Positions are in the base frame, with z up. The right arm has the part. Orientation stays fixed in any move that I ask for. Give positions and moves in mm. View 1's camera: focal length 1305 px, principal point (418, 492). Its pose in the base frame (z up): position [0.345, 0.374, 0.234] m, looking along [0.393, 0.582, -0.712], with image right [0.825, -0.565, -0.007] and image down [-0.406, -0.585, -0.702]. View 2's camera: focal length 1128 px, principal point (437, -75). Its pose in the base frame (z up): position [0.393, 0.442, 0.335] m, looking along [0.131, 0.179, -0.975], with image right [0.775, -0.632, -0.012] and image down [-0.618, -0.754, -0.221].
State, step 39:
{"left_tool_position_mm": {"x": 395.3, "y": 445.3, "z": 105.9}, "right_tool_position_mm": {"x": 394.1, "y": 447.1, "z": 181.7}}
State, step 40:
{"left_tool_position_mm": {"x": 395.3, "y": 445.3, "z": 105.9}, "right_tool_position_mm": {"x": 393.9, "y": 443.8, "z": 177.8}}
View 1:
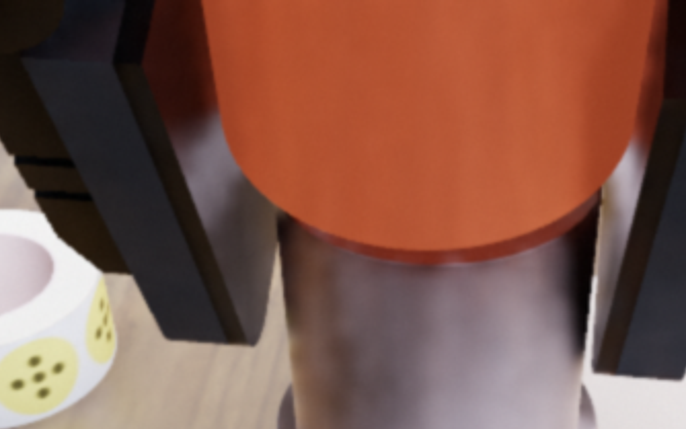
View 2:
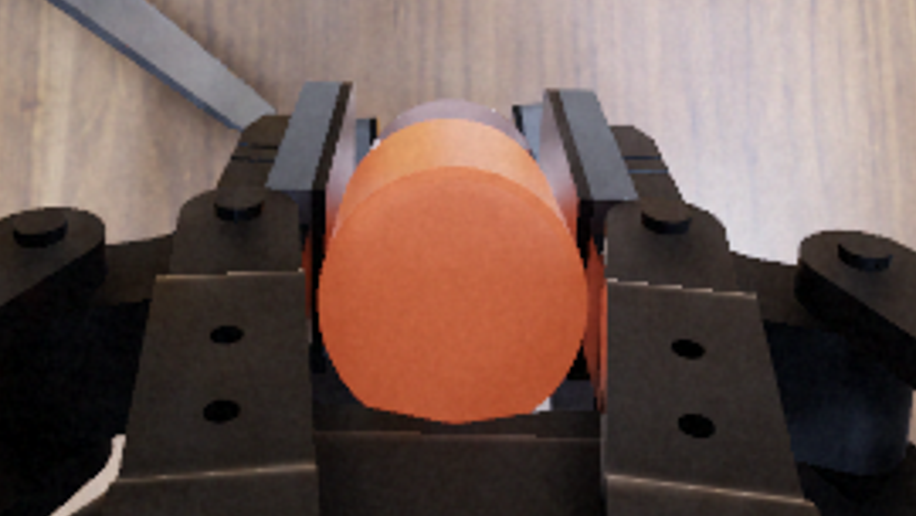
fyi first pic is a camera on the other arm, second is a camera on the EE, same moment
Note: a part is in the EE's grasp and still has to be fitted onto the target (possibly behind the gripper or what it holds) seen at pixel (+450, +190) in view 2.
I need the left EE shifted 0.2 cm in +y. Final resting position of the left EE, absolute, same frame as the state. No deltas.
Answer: {"x": 395.3, "y": 447.3, "z": 105.9}

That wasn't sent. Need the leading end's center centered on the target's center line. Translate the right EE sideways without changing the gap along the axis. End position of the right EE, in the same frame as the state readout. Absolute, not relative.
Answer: {"x": 397.0, "y": 447.0, "z": 177.8}
